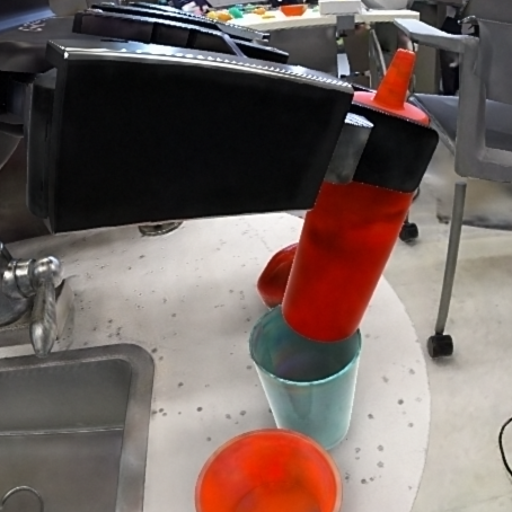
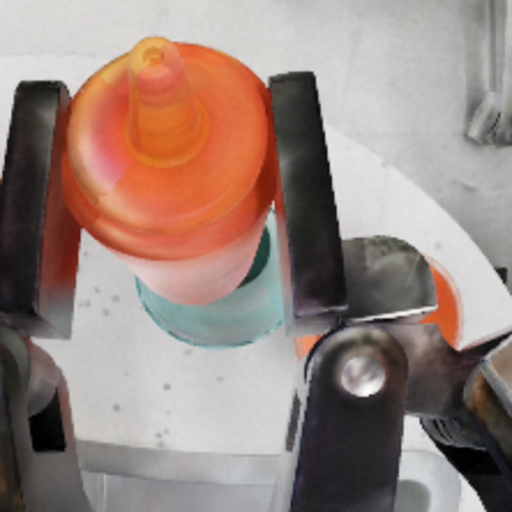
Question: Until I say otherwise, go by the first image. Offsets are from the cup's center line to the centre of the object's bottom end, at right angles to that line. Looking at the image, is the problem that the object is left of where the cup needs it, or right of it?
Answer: It's right of it.
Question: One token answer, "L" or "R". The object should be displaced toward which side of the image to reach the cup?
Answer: L
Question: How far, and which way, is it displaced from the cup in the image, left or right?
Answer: 7.5 mm right
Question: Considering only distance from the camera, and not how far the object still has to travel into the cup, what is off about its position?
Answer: It is too far from the camera
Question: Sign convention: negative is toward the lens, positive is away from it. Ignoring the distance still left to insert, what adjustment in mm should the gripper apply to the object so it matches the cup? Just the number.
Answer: -8.6
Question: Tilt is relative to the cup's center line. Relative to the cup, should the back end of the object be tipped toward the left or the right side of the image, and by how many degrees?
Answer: Toward the left side, 13 degrees
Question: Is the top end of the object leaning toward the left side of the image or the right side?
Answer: Right side
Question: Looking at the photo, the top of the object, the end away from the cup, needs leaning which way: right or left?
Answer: left
